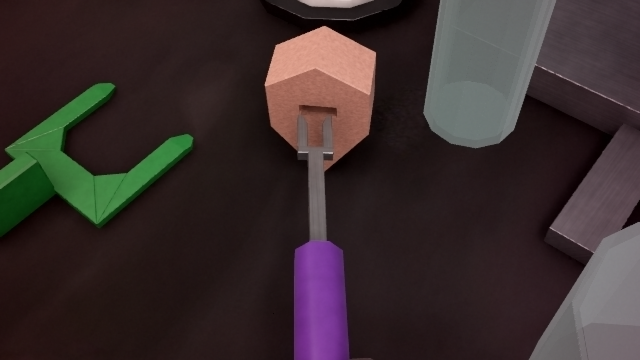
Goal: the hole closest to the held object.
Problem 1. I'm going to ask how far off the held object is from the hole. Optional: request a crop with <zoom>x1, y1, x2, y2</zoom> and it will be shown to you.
<zoom>230, 70, 390, 230</zoom>
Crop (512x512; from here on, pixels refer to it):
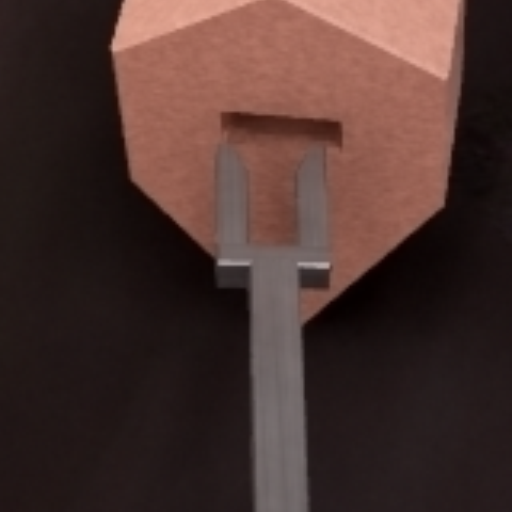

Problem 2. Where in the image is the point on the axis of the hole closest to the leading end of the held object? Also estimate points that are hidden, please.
(272, 173)

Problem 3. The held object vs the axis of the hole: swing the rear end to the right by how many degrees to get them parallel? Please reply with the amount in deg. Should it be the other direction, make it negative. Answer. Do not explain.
-9

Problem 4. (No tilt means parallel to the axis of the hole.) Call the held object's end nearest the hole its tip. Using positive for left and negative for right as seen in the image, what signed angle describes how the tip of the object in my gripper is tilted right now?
9°

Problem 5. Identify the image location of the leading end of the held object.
(270, 155)

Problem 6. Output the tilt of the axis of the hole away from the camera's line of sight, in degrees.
48 deg

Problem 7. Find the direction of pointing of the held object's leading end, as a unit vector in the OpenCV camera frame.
[-0.03, -0.73, 0.68]

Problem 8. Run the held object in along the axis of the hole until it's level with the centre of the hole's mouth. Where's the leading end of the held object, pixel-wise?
(278, 113)

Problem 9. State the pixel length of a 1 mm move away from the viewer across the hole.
5.1

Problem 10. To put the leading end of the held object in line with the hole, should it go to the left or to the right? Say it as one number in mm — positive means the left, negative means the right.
-0.8

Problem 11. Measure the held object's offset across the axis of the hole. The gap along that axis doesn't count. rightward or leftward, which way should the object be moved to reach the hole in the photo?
rightward

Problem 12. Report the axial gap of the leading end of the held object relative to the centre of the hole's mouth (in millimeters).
7.4 mm

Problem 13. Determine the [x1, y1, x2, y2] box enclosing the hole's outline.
[219, 110, 342, 153]

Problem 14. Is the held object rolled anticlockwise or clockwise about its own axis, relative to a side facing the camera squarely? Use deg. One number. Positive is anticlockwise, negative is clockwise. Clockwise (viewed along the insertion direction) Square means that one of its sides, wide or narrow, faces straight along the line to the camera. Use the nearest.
-5

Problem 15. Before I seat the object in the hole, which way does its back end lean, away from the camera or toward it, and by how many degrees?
Toward the camera, by 8 degrees.

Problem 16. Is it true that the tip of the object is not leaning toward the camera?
Yes

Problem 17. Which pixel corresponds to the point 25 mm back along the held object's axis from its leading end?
(274, 293)

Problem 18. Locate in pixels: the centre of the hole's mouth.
(281, 132)

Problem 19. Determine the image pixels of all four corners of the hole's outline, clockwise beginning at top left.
(219, 110), (341, 121), (342, 153), (222, 143)

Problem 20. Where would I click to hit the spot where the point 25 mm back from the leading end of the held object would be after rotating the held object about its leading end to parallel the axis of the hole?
(238, 306)
